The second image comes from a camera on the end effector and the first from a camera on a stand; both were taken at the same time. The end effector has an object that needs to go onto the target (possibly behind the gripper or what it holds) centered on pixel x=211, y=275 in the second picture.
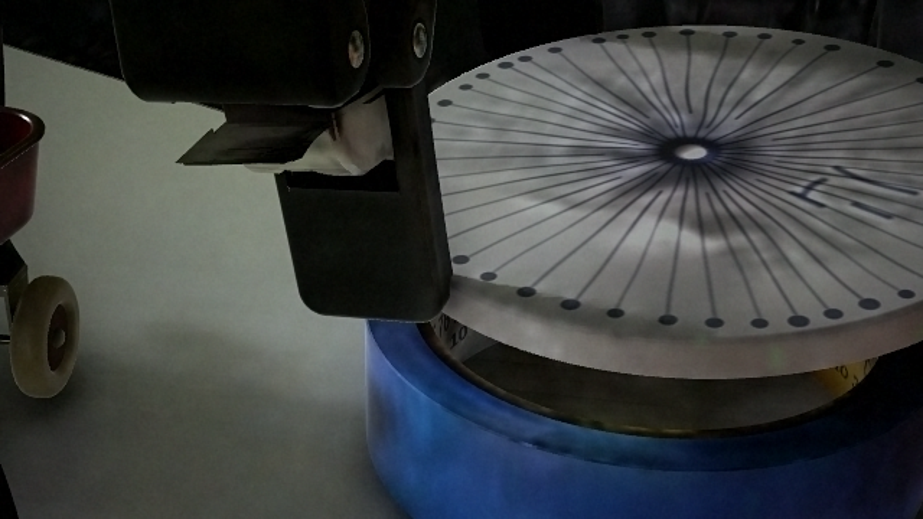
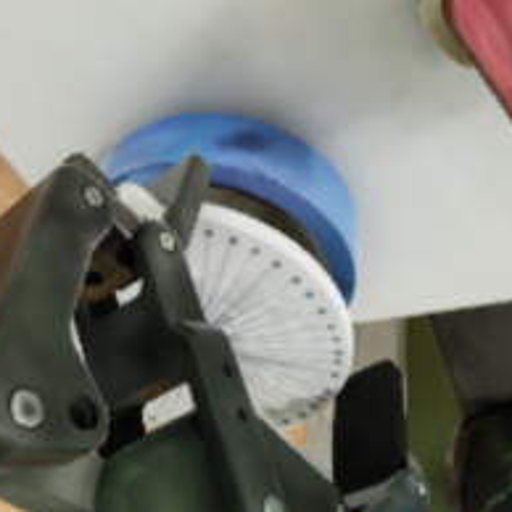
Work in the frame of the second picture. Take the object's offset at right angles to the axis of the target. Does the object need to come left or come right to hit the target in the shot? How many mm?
Right, 2 mm
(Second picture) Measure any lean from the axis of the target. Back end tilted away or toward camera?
toward
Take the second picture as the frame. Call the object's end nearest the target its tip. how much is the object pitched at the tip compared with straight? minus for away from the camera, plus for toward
-5.6°
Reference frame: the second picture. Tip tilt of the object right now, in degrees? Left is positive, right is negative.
-2.5°
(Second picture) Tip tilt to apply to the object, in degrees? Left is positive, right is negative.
+2.5°
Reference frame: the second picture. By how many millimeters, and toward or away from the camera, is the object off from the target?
5 mm away from the camera.
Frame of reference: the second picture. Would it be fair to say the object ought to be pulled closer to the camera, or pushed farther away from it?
pulled
